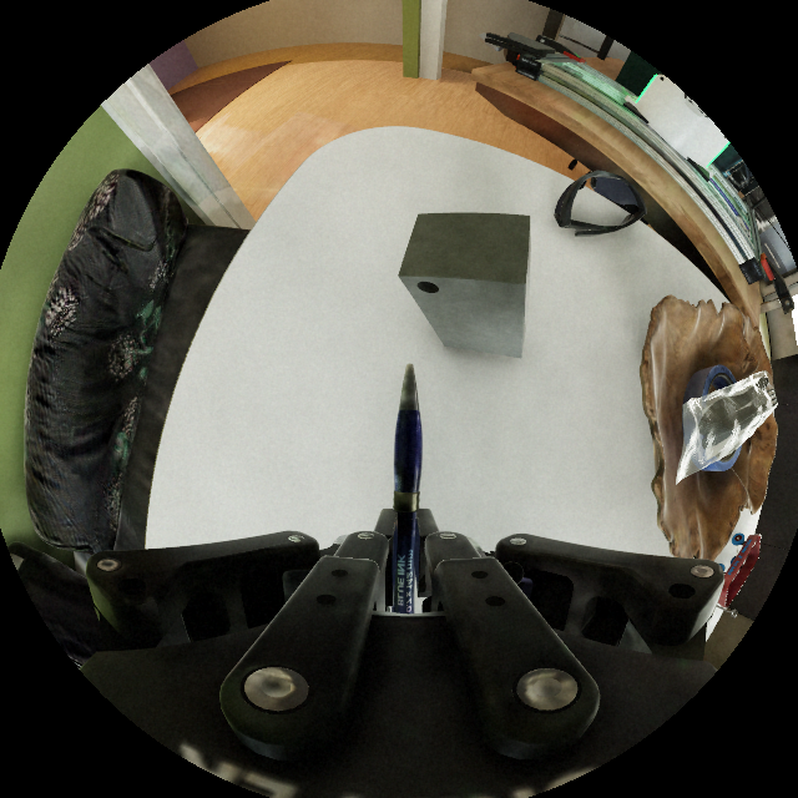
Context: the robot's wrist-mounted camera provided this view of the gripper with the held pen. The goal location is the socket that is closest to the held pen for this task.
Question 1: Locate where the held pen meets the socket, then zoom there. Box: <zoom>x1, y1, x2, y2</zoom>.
<zoom>310, 260, 520, 470</zoom>
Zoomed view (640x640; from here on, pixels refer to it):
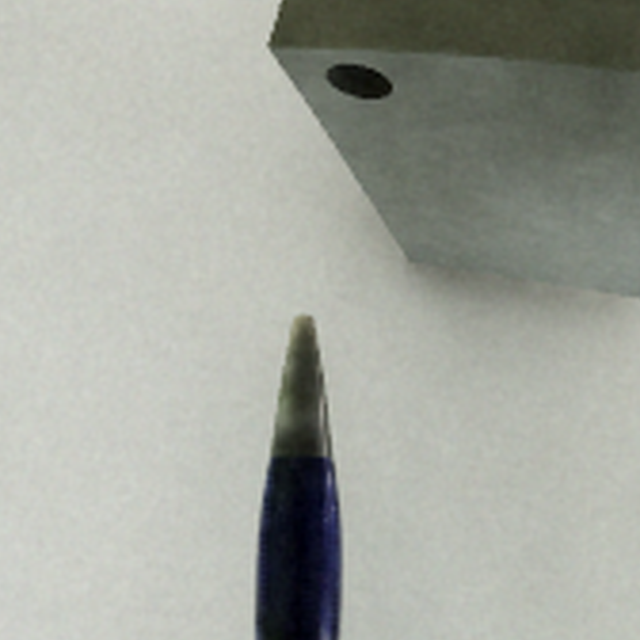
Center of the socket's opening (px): x=359, y=81
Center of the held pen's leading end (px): x=303, y=316
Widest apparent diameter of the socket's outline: 68 px
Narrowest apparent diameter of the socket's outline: 32 px
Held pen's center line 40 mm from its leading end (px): x=297, y=618
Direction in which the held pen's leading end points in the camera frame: [0.02, -0.99, 0.11]
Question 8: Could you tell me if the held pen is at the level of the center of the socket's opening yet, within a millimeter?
No
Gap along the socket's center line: 33 mm
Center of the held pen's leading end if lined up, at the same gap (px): x=300, y=304
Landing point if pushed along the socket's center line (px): x=359, y=102
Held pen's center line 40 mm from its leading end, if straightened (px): x=226, y=608
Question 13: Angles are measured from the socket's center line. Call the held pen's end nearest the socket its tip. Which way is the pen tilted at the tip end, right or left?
Left
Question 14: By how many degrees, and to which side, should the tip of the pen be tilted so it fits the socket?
13.4° to the right
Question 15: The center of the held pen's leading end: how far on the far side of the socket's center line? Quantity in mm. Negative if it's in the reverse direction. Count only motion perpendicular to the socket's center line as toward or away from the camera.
6
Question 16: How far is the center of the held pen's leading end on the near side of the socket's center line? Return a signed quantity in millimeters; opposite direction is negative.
-6
